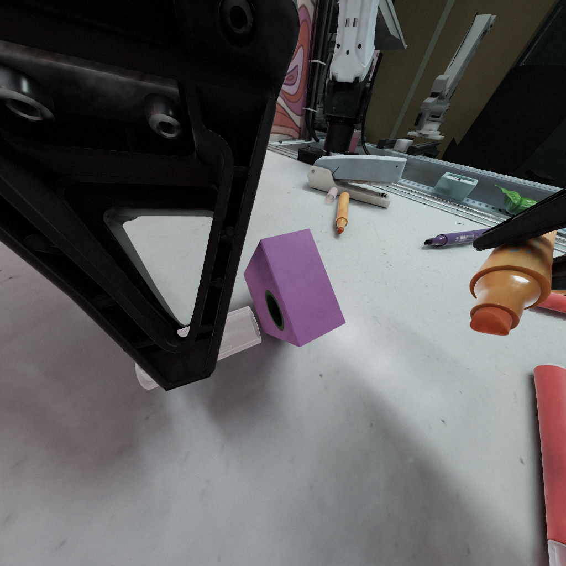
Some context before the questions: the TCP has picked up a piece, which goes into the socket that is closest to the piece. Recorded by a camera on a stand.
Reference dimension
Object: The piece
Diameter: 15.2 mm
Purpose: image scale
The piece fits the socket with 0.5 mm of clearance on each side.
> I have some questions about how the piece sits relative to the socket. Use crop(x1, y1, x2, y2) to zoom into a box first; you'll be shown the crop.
crop(200, 270, 310, 380)
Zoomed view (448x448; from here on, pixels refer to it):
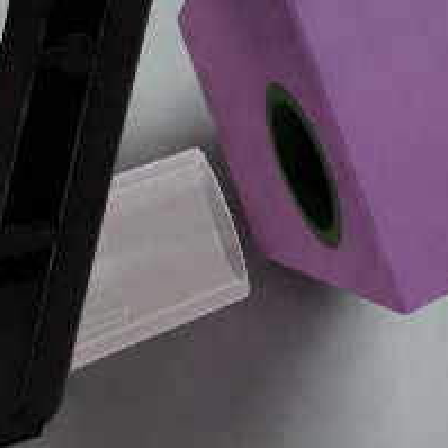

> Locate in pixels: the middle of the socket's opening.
[300, 165]

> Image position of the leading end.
[220, 220]

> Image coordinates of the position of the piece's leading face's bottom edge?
[246, 296]

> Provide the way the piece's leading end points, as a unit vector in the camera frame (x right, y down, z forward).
[0.89, -0.28, 0.35]

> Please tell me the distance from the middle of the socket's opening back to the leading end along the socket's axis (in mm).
12.0 mm

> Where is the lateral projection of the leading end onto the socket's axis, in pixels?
[203, 205]

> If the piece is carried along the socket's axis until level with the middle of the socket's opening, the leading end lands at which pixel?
[328, 176]

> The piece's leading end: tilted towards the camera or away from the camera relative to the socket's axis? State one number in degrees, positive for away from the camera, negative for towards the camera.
-1

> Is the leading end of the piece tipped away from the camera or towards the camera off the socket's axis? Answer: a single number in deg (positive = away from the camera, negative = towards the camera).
-1

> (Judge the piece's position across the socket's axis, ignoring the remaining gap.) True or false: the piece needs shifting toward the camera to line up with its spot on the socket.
False

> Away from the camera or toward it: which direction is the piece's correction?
Away from the camera.

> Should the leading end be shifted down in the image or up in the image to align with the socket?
Up

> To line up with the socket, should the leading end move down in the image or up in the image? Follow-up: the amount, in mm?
Up, 2.2 mm
